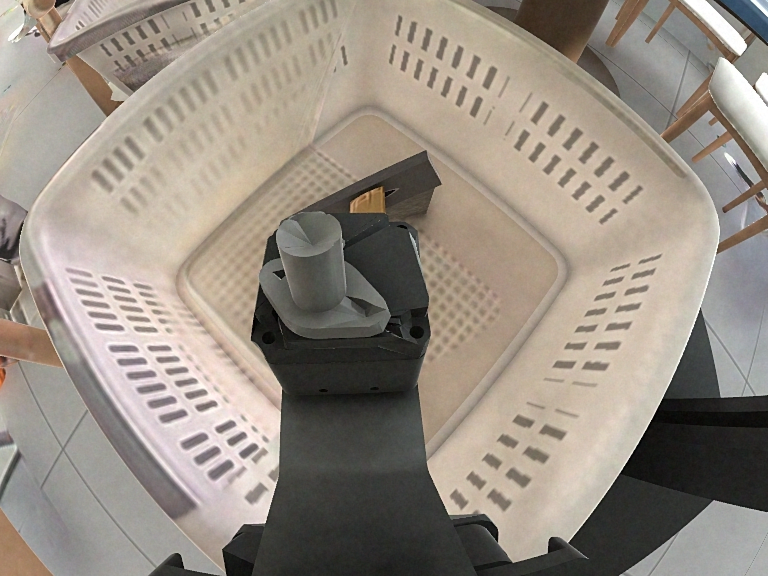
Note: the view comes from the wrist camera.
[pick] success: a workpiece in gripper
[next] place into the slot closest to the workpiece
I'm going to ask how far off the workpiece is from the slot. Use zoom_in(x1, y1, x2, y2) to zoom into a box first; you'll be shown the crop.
zoom_in(310, 150, 410, 250)
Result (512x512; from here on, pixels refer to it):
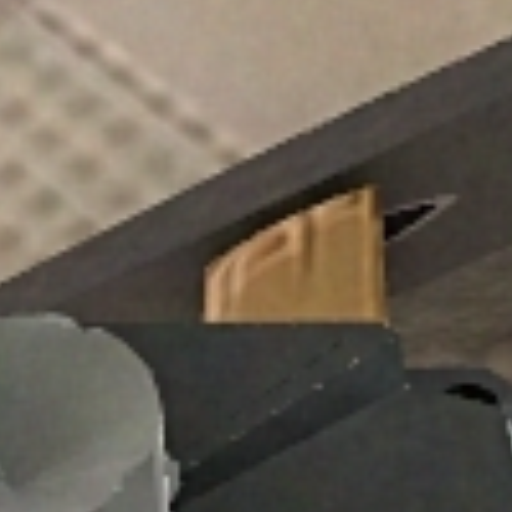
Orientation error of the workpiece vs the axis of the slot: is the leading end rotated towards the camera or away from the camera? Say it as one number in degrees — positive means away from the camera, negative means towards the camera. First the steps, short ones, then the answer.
If it were straight, the workpiece would be seen about 38° from end-on
It's seen about 35° from end-on
Its back end leans 38 - 35 = 3° towards the camera, so its leading end points away from the camera
So: 3
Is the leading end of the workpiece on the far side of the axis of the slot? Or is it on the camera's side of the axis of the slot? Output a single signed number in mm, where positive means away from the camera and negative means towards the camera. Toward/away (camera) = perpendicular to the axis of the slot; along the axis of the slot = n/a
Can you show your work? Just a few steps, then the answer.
Leading end at [291, 225], slot at [347, 243]
Gap along the axis ≈ 2.9 mm
Pushed straight in, it lands at [291, 214]
Its miss has a component of 28.3 px towards the camera
Scale that way ≈ 4.7 px/mm
Offset = 28.3 / 4.7 = 6.0 mm
So: -6.0
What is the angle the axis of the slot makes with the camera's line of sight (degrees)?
38
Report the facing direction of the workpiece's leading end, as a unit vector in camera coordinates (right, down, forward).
[-0.03, -0.77, 0.64]
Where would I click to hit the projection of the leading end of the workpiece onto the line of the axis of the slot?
[347, 254]
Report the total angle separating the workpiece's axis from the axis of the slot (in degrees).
2
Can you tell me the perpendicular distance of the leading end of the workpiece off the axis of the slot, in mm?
11.1
